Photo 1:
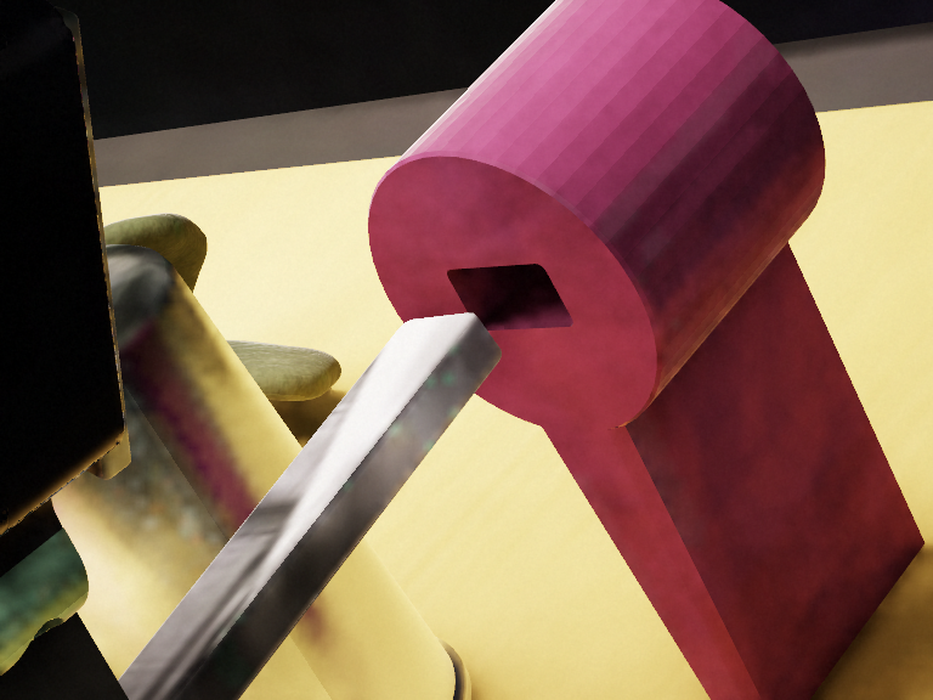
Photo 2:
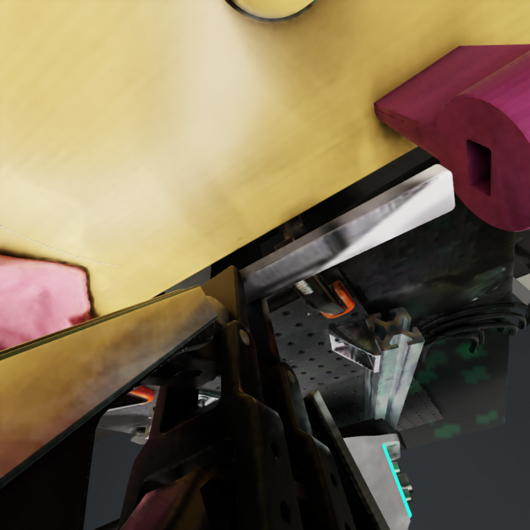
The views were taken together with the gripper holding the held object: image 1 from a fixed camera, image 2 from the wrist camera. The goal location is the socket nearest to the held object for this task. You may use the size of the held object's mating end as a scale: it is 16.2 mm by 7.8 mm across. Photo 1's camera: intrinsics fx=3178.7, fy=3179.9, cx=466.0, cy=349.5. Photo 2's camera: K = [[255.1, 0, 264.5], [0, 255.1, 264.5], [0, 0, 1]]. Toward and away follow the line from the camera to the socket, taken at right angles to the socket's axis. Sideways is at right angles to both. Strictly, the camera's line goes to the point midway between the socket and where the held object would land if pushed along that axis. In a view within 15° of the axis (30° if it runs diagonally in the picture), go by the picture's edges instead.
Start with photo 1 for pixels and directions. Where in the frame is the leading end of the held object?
(456, 332)
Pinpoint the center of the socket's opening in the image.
(509, 297)
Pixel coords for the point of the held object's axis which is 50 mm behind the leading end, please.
(258, 585)
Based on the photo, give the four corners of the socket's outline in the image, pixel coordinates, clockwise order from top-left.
(443, 269), (541, 263), (576, 326), (478, 331)
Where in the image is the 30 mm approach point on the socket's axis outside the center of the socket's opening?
(386, 432)
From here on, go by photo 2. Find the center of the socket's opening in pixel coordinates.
(478, 168)
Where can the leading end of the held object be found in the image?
(449, 184)
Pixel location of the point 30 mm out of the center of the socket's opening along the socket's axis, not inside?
(390, 214)
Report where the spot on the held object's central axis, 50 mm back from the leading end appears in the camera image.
(317, 250)
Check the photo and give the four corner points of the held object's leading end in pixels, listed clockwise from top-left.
(439, 161), (452, 169), (459, 206), (447, 196)
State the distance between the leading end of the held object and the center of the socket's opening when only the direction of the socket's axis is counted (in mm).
10 mm
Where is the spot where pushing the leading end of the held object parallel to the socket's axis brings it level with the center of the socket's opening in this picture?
(482, 167)
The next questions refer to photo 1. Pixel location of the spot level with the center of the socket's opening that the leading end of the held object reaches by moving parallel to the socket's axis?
(497, 288)
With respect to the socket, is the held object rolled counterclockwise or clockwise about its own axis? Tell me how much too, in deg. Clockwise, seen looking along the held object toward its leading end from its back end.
Counterclockwise, 5°
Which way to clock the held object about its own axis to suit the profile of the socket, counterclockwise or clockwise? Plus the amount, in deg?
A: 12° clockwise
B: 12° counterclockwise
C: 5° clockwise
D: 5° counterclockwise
C
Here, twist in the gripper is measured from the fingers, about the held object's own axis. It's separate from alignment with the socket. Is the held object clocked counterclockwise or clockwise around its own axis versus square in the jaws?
Clockwise
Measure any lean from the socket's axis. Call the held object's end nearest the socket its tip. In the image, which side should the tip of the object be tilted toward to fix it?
Right
